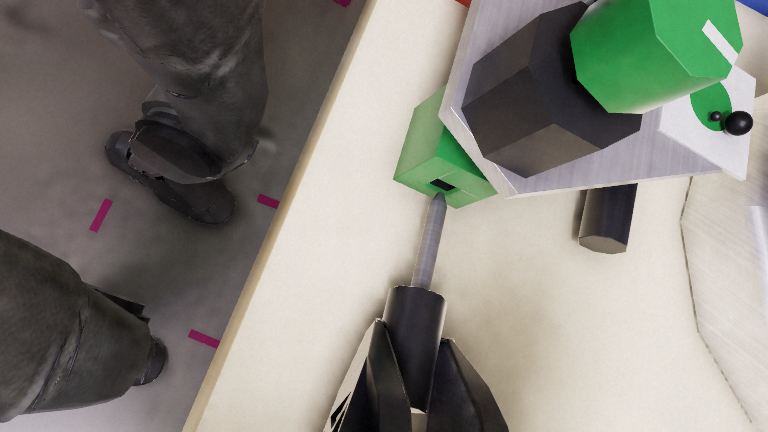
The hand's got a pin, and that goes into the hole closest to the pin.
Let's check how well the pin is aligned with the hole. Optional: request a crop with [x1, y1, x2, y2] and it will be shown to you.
[360, 150, 510, 300]
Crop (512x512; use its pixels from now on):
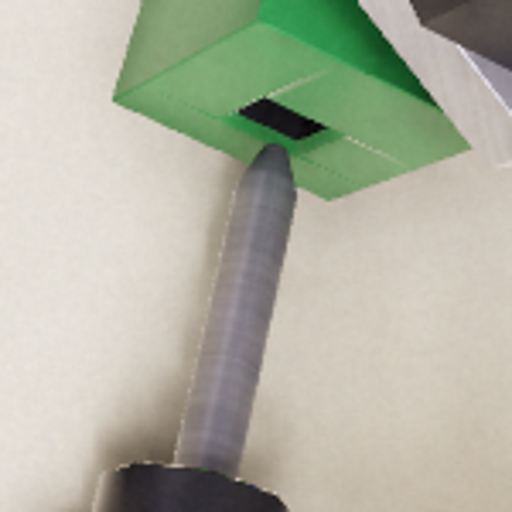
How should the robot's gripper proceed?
Tilt the pin's tail end 4° left and 3° to the far side, pivoting on its leading end. Then guide it straight in.
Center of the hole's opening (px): [281, 124]
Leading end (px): [276, 146]
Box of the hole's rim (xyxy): [231, 99, 333, 148]
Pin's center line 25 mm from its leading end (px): [212, 441]
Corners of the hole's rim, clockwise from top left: [231, 118], [267, 99], [333, 130], [295, 148]
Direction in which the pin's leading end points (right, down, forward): [0.23, -0.90, 0.37]
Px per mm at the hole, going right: 12.6
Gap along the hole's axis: 2 mm
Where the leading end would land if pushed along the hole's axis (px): [282, 124]
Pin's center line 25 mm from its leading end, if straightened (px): [190, 440]
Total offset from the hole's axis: 0 mm
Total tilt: 5°
